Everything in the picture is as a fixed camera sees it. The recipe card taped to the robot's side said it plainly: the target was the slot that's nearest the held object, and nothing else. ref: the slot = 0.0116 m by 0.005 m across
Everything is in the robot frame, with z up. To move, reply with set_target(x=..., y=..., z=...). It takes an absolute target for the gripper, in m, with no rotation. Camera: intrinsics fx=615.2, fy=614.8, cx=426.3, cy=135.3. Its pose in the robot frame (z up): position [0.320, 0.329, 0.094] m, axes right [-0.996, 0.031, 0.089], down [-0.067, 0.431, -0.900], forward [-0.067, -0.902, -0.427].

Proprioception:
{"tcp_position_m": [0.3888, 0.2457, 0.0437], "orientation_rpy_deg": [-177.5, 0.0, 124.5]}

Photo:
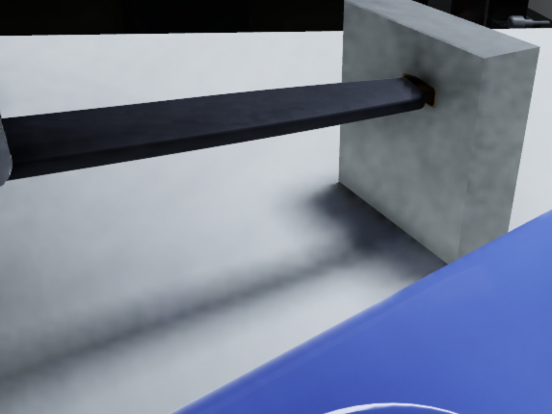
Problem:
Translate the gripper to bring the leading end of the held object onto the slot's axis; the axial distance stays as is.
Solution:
set_target(x=0.3890, y=0.2454, z=0.0441)
